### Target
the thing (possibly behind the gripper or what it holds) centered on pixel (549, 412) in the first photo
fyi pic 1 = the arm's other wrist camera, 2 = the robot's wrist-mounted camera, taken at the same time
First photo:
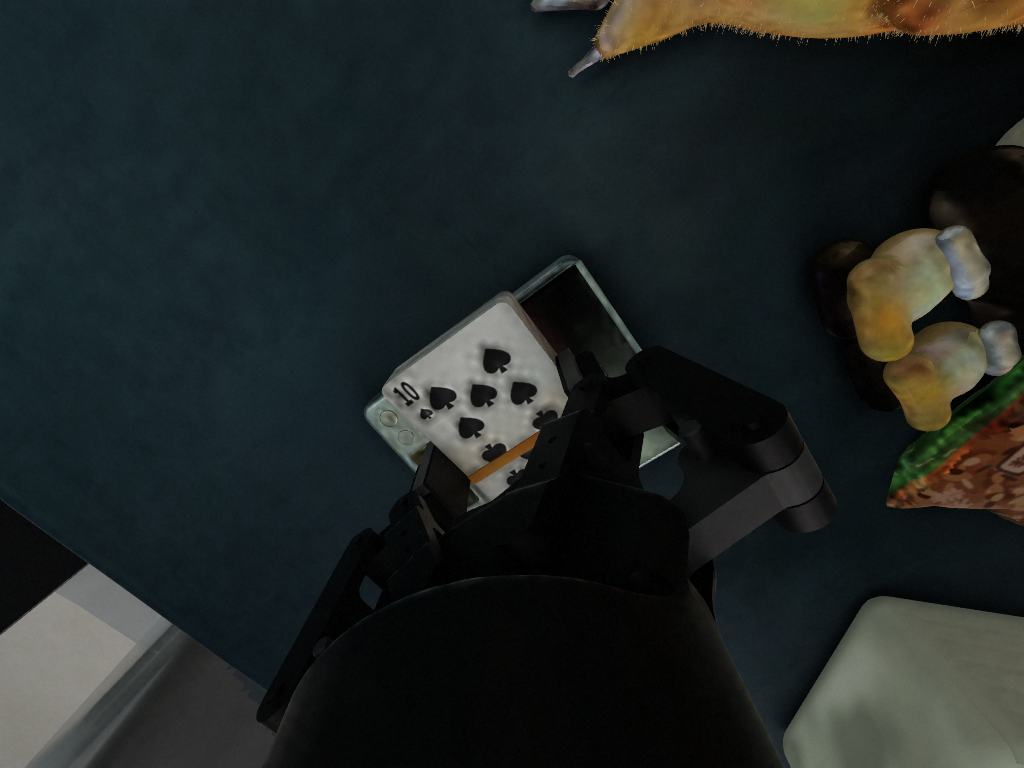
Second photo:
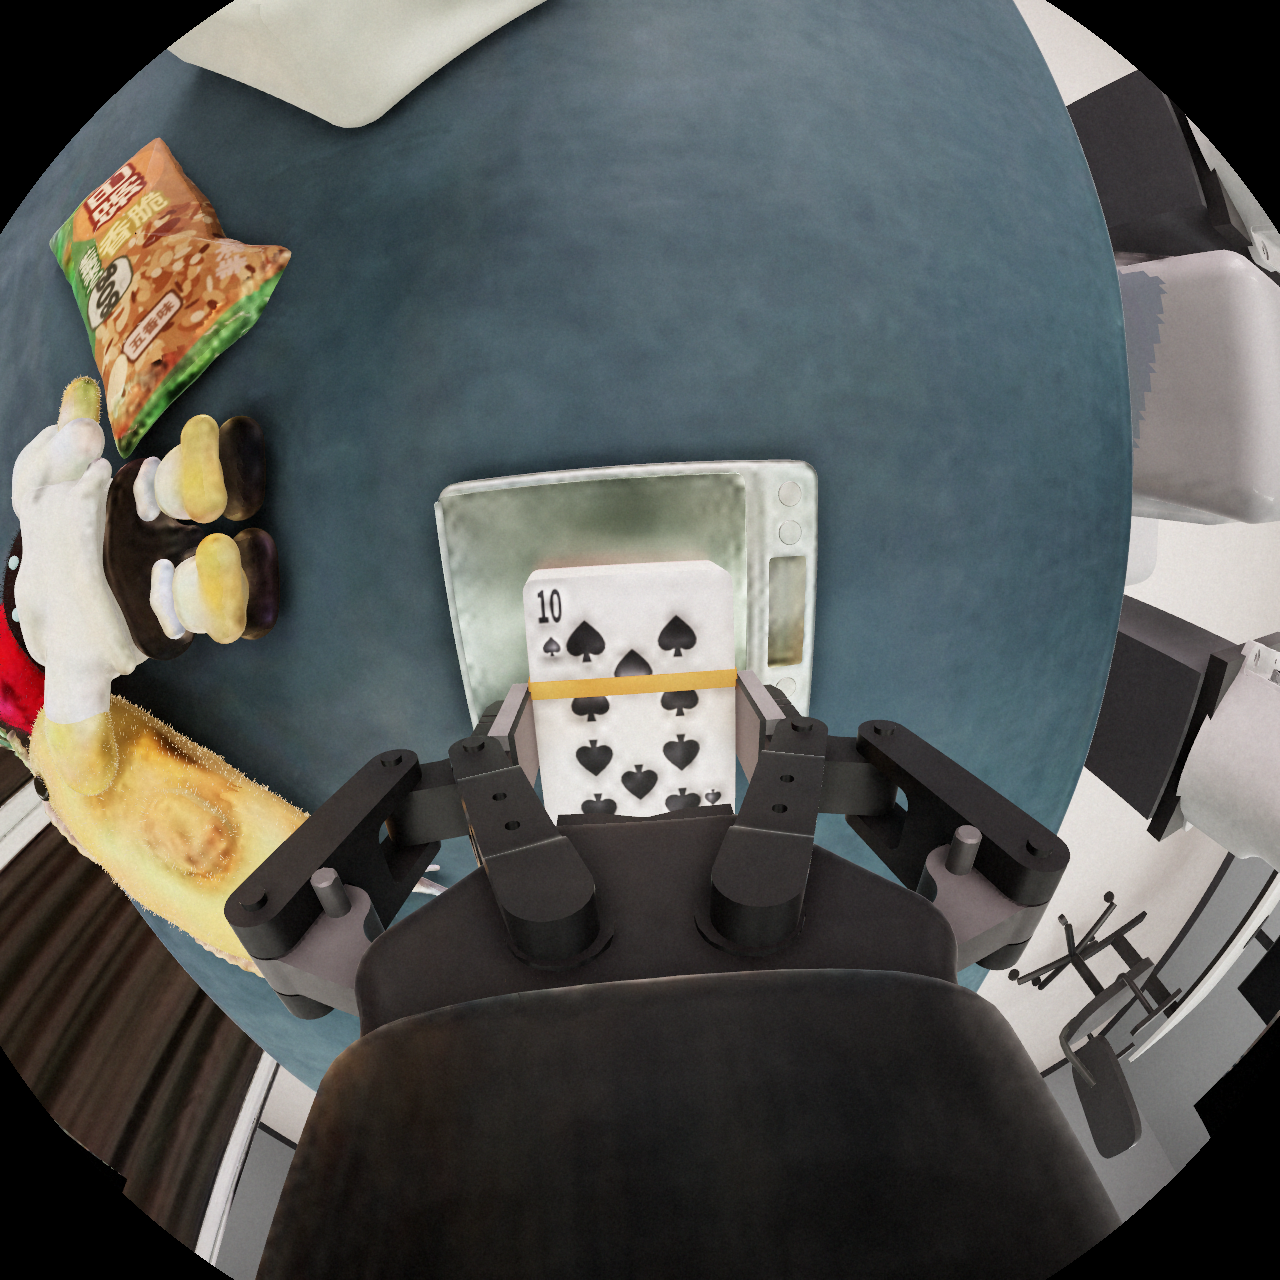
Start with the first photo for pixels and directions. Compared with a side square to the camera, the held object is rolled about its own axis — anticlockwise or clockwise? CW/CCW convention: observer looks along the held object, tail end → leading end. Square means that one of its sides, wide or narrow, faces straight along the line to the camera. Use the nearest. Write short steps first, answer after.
Across its leading end, its midline runs from (456, 440) to (569, 366)
Square to the camera, that would run from (442, 416) to (579, 393)
So it's rolled about 27° anticlockwise
Answer: anticlockwise

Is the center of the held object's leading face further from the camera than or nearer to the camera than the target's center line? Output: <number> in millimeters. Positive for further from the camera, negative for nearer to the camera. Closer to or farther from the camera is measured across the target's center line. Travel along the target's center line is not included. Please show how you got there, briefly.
The first photo: leading end at (511, 405), target at (549, 412)
The second photo: leading end at (630, 702), target at (600, 631)
Let g be the gap along the axis, d the offset away from the first photo's camera, and s the offset to the right in the first photo
s ≈ -17.0 mm
In the first photo it looks -4.7 mm out along the axis: 0.41 g + 0.91 d + 0.09 s = -4.7
In the second photo it looks 22.0 mm out along the axis: 0.33 g - 0.83 d - 0.45 s = 22.0
Solving: g = 16.3 mm, d = -10.8 mm
Answer: -10.8

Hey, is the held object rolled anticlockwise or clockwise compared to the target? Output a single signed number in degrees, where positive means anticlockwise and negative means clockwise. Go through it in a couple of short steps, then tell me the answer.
Across its leading end, its midline runs from (456, 440) to (569, 366)
Matched to the target, that would run from (457, 441) to (568, 366)
So it's rolled about 1° clockwise
Answer: -1

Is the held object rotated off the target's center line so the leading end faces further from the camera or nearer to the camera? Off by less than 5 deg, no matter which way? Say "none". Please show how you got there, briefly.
Leading end at (511, 405)
10 mm back along its center line: (513, 418)
If it were straight, that would be at (510, 414)
The difference has a component of 3.4 px further from the camera
At about 2.25 px/mm, that's 3.4 / 2.25 = 1.5 mm
Its tail end leans asin(1.5 / 10) = 9° that way, so its leading end points nearer to the camera
Answer: nearer

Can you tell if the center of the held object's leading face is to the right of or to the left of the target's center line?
left

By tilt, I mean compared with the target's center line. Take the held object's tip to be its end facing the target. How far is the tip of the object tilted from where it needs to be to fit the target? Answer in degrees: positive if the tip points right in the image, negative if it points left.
-7°
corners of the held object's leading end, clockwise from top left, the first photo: (388, 372), (508, 285), (618, 433), (513, 497)
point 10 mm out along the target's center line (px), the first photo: (550, 421)
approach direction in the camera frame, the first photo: [0.03, -0.35, 0.94]
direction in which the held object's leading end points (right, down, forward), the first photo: [-0.09, -0.48, 0.87]
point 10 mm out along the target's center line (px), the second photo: (600, 642)
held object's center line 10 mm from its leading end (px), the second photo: (631, 712)
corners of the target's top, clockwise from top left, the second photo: (435, 499), (746, 474), (744, 744), (482, 764)
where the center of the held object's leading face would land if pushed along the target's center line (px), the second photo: (628, 681)
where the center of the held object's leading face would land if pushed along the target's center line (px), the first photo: (512, 391)

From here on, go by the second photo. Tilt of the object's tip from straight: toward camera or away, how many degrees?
Away, 11°

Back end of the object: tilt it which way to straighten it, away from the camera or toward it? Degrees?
Away from the camera, 11°
